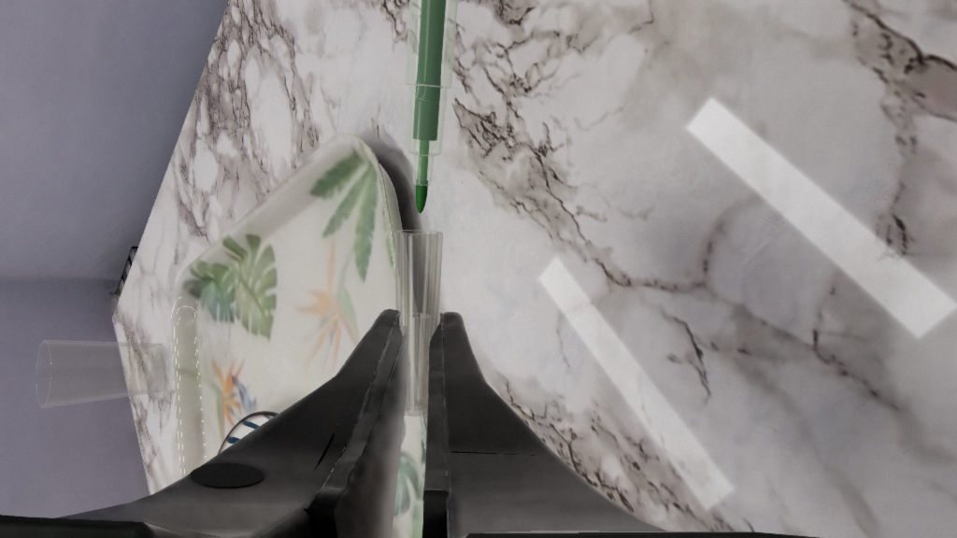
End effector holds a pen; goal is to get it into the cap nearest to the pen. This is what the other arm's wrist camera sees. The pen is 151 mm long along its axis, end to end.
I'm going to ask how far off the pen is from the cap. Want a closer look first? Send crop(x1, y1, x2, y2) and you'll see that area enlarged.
crop(350, 100, 500, 250)
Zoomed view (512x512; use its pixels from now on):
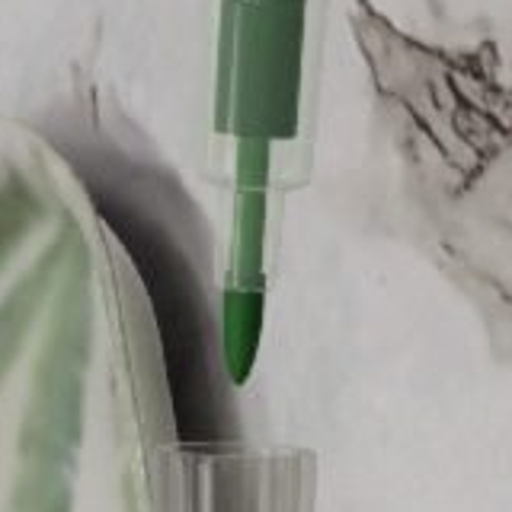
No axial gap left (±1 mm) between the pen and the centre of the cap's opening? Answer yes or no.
No
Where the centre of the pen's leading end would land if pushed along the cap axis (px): (236, 450)
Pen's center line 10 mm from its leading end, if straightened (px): (242, 229)
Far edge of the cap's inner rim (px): (236, 444)
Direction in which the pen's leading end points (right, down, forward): [-0.09, 0.97, 0.23]
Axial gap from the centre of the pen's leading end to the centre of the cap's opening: 4.2 mm
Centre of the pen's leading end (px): (238, 386)
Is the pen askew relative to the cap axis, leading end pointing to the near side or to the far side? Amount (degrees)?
5.8° to the far side
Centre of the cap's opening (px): (235, 450)
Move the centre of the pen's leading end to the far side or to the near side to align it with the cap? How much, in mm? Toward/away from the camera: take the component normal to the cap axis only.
Hard to tell from this view: somewhere between 2.0 mm to the near side and 9.0 mm to the far side. A closer look or another angle would help.
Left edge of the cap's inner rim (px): (169, 448)
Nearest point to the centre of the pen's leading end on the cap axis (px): (237, 385)
